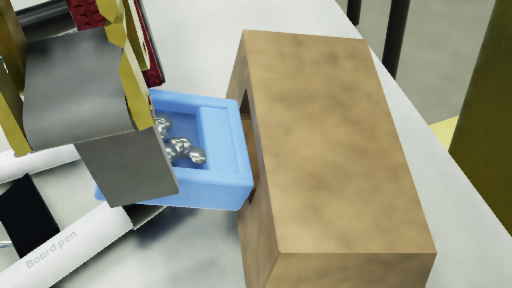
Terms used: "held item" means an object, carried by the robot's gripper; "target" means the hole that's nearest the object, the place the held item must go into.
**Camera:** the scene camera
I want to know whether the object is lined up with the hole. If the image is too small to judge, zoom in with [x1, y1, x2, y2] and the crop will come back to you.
[100, 38, 350, 288]
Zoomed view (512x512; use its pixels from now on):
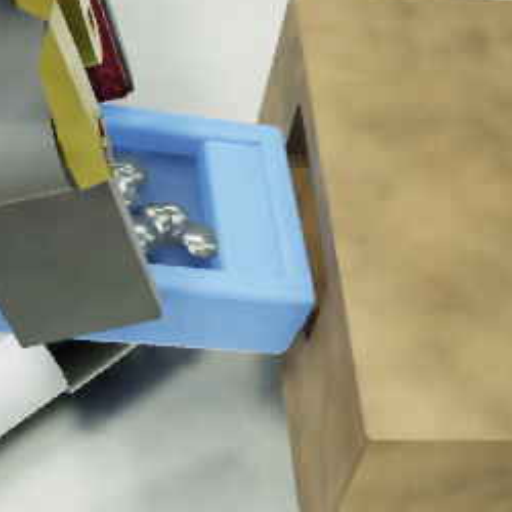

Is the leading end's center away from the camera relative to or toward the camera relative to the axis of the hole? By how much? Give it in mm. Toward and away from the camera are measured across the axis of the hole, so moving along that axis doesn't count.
away, 2.0 mm
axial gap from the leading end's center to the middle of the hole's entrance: 2.7 mm
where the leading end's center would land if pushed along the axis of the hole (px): (299, 239)
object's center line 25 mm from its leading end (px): (155, 224)
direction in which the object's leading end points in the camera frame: [0.93, 0.10, 0.36]
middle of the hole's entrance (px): (302, 219)
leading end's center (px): (285, 238)
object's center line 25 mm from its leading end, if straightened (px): (151, 233)

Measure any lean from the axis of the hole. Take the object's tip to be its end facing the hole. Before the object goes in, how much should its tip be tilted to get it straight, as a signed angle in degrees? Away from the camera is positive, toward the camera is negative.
-8°

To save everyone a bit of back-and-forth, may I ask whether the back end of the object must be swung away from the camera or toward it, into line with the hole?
Away
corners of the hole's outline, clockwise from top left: (299, 97), (329, 285), (306, 348), (280, 163)

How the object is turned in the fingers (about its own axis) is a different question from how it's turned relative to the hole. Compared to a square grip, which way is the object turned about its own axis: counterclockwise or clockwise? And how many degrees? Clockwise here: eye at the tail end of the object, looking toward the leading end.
clockwise, 1°

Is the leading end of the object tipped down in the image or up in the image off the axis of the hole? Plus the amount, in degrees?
down, 4°

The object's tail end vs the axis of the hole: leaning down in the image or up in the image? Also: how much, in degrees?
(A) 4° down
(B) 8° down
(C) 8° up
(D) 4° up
D
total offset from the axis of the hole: 4.2 mm
